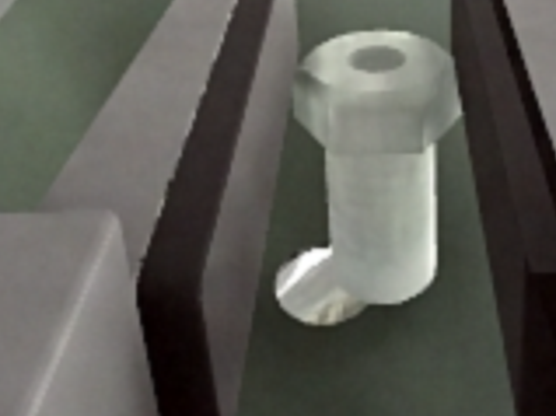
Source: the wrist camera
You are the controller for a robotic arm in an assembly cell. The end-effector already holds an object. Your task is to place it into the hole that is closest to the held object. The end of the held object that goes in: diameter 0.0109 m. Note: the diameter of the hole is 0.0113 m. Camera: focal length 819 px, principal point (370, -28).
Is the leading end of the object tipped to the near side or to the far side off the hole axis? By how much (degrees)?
near side, 9°
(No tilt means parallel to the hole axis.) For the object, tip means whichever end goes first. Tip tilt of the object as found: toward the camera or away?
As found, the tip is tilted 9° toward the camera.
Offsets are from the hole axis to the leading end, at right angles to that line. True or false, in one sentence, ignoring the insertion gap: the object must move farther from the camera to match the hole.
True, it must move farther from the camera.
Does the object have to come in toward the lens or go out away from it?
out
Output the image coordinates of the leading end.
(383, 271)
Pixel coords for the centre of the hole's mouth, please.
(326, 281)
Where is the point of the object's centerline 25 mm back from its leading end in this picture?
(376, 58)
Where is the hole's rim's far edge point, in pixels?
(325, 242)
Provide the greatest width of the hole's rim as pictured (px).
102 px
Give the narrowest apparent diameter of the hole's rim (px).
81 px
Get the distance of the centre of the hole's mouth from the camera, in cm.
9.7 cm
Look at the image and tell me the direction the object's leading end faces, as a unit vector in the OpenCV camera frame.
[0.03, 0.94, 0.33]
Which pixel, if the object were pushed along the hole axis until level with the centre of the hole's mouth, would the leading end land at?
(384, 295)
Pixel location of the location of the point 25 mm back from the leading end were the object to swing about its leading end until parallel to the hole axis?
(377, 79)
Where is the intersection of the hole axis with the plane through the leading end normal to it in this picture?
(324, 257)
